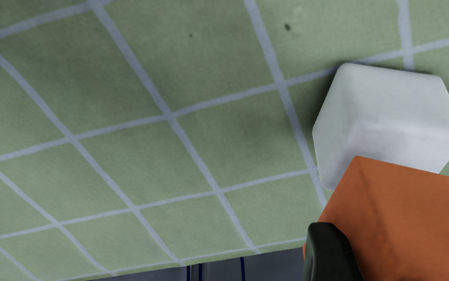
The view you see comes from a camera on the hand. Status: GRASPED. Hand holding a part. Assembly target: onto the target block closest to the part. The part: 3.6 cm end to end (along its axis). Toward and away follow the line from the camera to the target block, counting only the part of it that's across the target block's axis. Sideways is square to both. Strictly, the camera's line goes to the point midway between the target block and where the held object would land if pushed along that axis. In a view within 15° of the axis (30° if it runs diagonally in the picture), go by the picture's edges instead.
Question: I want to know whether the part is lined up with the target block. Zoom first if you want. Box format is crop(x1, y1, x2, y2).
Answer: crop(209, 41, 449, 281)
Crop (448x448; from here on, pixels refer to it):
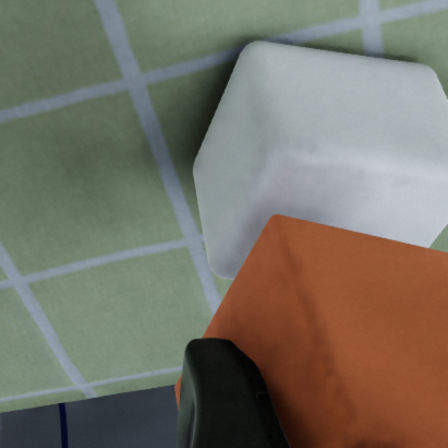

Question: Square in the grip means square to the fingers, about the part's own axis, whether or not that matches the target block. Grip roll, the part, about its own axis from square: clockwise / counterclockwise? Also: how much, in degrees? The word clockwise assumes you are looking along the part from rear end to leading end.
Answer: 16 degrees clockwise

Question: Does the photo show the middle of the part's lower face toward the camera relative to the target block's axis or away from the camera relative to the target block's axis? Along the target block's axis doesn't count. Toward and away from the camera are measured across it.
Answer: Toward

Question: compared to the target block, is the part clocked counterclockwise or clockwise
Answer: clockwise

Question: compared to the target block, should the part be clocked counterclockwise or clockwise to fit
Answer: counterclockwise

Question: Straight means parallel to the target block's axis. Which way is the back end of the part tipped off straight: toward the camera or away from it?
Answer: The back end is tipped toward the camera.

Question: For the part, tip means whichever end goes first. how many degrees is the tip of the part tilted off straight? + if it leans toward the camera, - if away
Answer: -9°

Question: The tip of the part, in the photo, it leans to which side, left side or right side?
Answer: left

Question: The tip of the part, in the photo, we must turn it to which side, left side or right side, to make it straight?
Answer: right

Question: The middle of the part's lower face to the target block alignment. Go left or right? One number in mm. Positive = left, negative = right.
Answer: -4.7

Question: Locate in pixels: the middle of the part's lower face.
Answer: (331, 327)

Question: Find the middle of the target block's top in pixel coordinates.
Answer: (339, 235)

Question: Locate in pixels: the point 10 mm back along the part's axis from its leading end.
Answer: (351, 382)

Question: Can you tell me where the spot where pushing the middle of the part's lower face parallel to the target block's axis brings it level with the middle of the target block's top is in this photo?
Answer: (304, 226)

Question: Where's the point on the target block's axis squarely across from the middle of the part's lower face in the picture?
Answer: (368, 336)

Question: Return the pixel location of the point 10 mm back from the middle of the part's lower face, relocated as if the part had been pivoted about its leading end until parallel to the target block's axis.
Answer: (347, 390)
